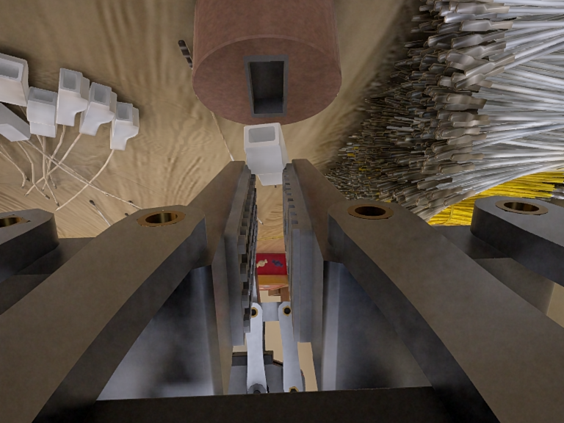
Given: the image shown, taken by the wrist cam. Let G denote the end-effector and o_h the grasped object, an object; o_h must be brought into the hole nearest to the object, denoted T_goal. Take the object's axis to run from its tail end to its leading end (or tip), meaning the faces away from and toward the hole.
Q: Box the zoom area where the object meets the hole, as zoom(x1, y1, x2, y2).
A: zoom(160, 40, 360, 240)
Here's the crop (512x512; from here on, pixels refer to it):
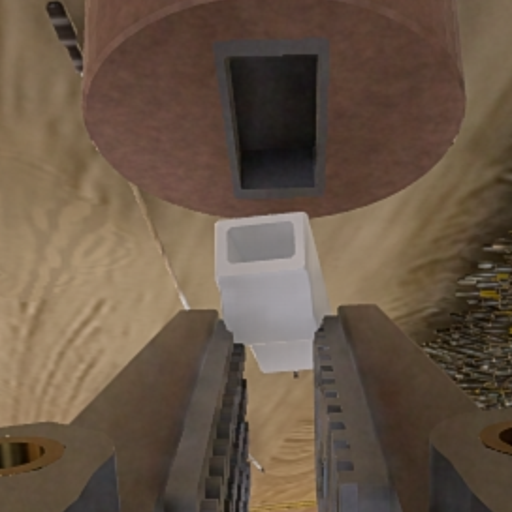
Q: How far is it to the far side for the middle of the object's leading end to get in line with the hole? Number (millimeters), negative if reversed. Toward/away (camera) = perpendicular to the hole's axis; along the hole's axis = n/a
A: -0.4
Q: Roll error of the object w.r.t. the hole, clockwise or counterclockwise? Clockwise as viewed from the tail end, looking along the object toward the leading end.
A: counterclockwise
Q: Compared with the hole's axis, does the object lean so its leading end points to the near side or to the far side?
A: far side
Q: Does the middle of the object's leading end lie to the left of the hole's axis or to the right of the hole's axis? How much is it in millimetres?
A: right, 0.1 mm
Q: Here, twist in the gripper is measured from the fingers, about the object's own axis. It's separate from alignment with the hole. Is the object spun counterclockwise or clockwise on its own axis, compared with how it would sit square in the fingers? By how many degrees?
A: counterclockwise, 8°
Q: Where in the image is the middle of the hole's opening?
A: (275, 129)
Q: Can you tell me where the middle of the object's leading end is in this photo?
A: (280, 275)
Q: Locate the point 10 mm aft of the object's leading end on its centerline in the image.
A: (283, 352)
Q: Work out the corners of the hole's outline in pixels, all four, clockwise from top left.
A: (223, 56), (320, 54), (317, 187), (240, 189)
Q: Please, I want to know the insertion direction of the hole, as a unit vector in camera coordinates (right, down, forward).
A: [-0.04, -0.96, 0.27]
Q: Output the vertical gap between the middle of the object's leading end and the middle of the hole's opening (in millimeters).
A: 19.5 mm
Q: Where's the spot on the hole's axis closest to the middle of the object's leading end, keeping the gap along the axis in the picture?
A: (280, 273)
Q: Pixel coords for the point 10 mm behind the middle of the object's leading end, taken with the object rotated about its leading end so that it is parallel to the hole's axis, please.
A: (283, 354)
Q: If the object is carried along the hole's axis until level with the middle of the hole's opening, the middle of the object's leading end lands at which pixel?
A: (276, 131)
